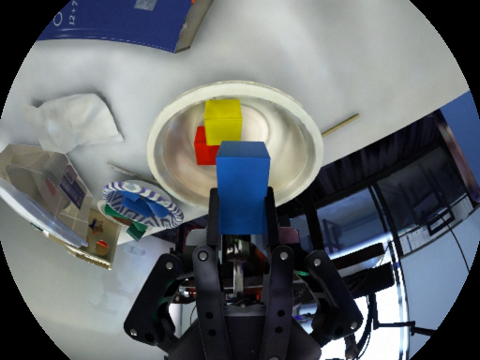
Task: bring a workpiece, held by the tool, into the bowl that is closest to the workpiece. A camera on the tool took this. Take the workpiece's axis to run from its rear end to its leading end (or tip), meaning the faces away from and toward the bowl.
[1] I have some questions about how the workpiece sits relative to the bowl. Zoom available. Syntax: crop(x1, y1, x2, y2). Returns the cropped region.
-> crop(160, 0, 450, 290)
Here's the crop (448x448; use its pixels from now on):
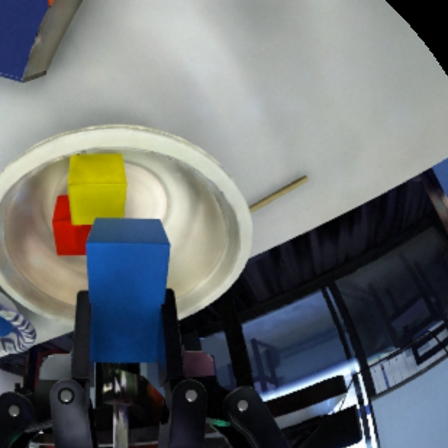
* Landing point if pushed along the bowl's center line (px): [126, 255]
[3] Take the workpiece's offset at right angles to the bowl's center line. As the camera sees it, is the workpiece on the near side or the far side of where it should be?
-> the near side
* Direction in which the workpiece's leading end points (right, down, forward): [0.01, -0.50, 0.87]
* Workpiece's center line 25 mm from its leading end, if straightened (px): [127, 320]
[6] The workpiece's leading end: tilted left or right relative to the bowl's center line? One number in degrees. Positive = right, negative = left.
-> 1.4
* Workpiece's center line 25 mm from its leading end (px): [126, 306]
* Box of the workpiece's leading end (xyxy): [94, 217, 160, 323]
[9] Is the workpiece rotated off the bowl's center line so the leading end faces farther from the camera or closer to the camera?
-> Farther
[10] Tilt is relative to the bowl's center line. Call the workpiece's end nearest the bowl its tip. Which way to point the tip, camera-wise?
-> Toward the camera.
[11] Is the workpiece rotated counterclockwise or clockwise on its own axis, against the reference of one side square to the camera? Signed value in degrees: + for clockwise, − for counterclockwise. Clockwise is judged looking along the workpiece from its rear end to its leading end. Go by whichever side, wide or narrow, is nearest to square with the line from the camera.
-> 1.2
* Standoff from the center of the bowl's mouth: 14 mm
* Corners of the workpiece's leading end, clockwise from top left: [94, 217], [160, 218], [152, 323], [99, 322]
